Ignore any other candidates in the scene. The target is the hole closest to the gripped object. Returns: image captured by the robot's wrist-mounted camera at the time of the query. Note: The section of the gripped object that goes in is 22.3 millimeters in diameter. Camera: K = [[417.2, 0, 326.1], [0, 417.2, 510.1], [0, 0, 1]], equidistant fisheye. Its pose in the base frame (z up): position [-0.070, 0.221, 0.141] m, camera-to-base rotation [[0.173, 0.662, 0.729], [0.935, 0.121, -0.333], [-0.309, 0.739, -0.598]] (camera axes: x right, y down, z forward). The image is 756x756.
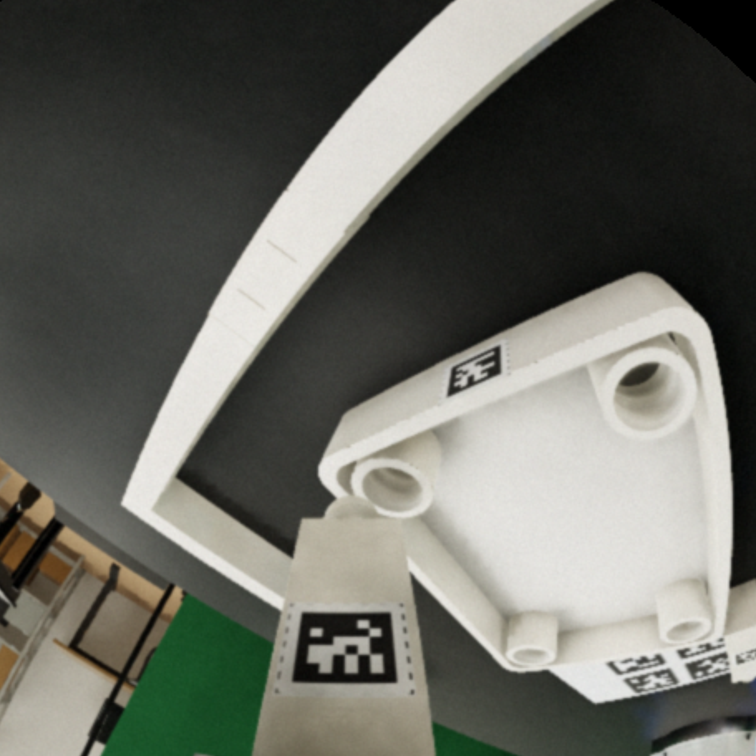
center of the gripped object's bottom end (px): (351, 518)
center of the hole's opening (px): (392, 490)
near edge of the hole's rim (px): (399, 469)
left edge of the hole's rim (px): (362, 480)
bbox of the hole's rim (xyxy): [362, 467, 422, 511]
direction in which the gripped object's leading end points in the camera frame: [0.06, -0.48, 0.87]
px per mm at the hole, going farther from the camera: 1.7
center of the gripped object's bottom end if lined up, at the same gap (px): (383, 520)
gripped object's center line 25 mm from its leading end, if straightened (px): (331, 573)
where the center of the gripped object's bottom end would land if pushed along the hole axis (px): (362, 489)
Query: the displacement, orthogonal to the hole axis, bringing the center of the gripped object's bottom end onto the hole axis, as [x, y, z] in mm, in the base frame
[-1.1, 12.1, 0.0]
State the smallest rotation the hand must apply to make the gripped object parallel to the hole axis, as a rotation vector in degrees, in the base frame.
[17, 19, 0]
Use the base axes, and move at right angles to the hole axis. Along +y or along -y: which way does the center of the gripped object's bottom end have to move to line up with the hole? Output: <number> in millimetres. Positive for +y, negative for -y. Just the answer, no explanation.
12
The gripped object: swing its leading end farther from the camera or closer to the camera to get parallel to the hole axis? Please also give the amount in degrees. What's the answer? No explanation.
24 degrees closer
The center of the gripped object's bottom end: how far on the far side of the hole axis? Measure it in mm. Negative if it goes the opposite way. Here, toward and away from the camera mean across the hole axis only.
5
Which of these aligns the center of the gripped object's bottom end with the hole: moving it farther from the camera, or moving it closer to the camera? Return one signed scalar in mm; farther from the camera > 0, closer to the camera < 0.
-5
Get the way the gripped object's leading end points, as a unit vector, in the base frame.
[0.33, -0.29, -0.90]
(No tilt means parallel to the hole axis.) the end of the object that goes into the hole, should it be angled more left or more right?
right
